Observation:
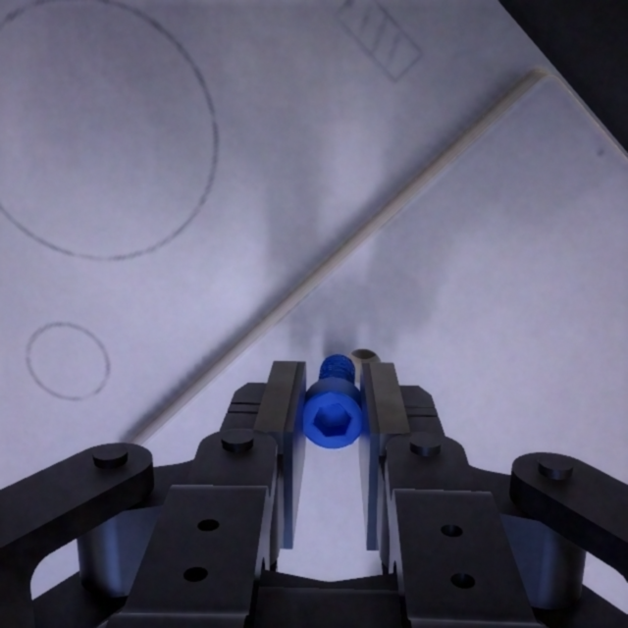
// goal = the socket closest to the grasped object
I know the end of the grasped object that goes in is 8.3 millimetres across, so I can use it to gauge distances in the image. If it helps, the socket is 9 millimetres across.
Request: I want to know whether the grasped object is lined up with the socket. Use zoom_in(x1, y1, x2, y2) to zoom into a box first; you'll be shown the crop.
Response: zoom_in(250, 290, 400, 440)
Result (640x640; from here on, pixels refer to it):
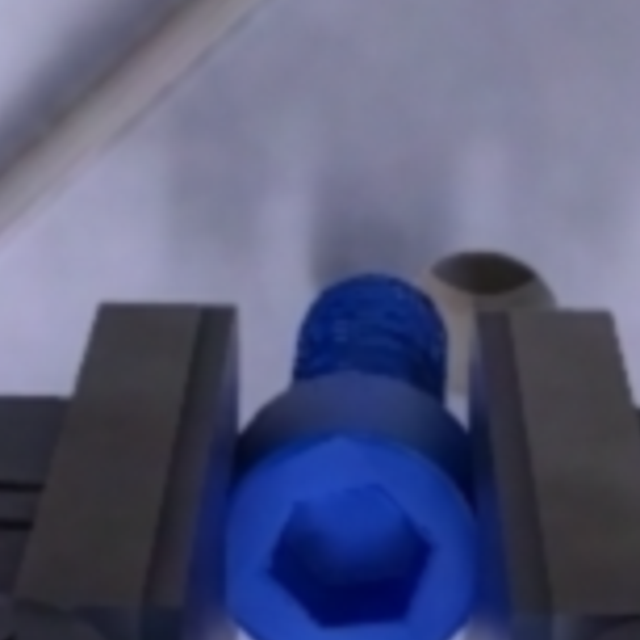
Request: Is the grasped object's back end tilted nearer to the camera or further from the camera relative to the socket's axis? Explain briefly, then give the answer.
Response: If it were straight, the grasped object would be seen about 26° from end-on
It's seen about 22° from end-on
Its back end leans 26 - 22 = 4° nearer to the camera, so its leading end points further from the camera
=> nearer
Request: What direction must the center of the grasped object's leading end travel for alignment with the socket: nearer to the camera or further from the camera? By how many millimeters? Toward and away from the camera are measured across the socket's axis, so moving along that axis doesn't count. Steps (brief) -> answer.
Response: Leading end at (373, 341), socket at (479, 326)
Gap along the axis ≈ 4.6 mm
Pushed straight in, it lands at (377, 306)
Its miss has a component of 10.0 px nearer to the camera
Scale that way ≈ 16.01 px/mm
Offset = 10.0 / 16.01 = 0.6 mm
=> further, 0.6 mm
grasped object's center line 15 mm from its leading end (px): (360, 449)
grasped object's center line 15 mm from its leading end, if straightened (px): (357, 468)
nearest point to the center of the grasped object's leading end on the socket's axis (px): (477, 362)
